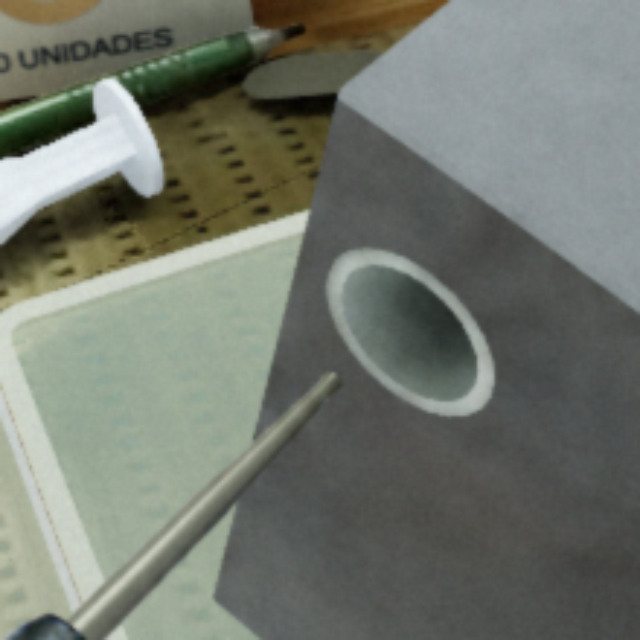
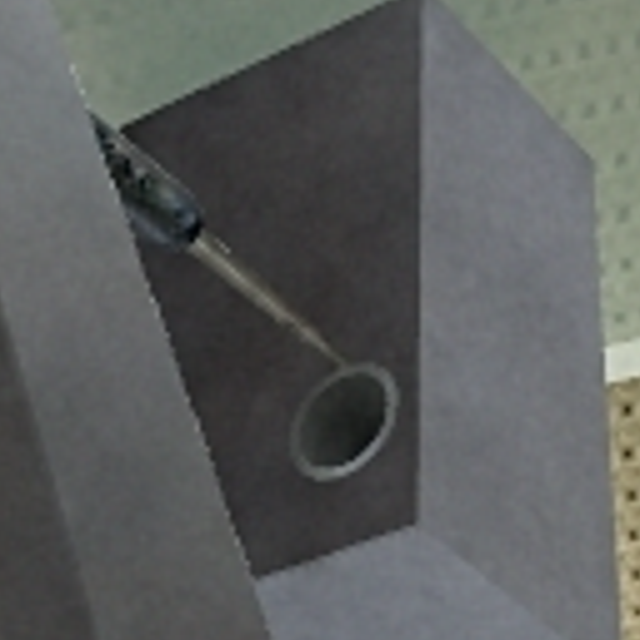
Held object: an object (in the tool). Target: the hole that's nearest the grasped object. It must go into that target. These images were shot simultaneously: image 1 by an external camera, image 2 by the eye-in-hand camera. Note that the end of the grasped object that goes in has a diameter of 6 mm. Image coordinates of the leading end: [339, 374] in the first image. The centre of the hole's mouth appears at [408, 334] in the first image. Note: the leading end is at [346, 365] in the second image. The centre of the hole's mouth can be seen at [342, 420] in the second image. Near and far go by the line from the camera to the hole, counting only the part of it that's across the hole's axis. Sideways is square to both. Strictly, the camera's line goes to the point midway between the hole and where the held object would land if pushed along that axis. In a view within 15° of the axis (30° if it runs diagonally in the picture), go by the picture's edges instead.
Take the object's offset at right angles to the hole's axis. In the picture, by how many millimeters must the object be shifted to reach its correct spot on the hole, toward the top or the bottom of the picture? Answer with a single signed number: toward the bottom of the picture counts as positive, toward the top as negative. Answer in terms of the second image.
+4.4 mm

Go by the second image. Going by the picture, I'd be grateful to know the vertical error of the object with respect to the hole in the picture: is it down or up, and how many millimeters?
Up, 4.4 mm

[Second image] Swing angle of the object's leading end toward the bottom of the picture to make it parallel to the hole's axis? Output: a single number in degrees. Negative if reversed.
0

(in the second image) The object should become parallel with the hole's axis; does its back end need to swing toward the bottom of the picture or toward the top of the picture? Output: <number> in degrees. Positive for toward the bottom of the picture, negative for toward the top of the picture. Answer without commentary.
0

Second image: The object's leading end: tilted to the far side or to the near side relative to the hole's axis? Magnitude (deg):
1° to the near side

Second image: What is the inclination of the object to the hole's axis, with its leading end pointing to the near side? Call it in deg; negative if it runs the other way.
1
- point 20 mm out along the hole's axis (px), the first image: [196, 546]
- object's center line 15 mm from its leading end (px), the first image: [185, 529]
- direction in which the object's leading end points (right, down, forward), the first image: [0.65, -0.62, 0.44]
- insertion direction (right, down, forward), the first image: [0.65, -0.61, 0.45]
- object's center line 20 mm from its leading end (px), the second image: [218, 257]
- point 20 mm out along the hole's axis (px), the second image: [215, 318]
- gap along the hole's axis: 2.9 mm
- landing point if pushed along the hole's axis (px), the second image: [363, 379]
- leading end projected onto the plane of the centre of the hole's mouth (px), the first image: [366, 347]
